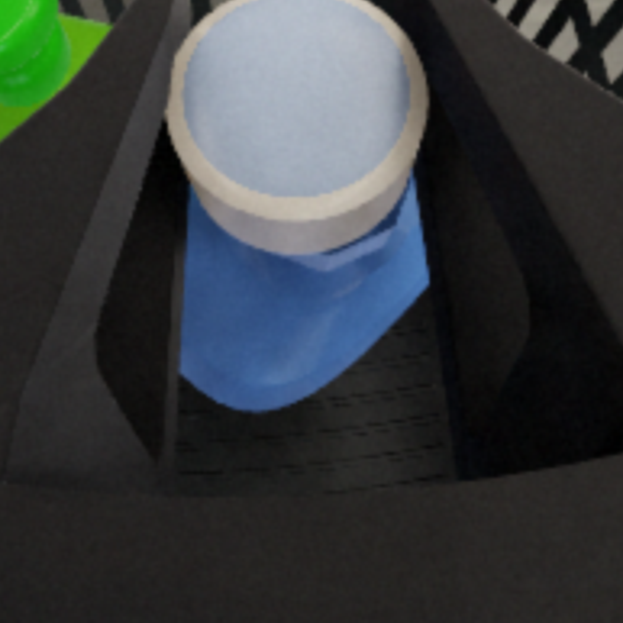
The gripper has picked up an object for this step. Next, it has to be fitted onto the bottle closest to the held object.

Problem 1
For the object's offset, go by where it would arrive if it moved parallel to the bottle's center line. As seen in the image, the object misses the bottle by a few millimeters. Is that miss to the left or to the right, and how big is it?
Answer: To the left, 4 mm
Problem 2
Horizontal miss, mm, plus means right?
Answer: -4 mm
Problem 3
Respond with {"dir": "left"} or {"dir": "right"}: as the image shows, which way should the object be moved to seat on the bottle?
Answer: {"dir": "right"}
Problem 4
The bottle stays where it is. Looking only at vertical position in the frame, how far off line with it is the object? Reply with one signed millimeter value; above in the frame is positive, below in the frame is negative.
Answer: +2 mm
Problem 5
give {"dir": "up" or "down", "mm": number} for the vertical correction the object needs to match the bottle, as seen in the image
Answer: {"dir": "down", "mm": 2}
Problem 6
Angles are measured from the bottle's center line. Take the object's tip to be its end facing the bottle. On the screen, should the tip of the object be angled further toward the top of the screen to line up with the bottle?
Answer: Yes
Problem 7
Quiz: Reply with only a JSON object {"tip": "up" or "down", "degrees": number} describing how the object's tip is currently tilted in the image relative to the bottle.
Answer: {"tip": "down", "degrees": 3}
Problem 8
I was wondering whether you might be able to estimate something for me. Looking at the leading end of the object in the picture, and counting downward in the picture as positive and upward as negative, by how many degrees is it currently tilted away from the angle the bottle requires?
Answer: +3°
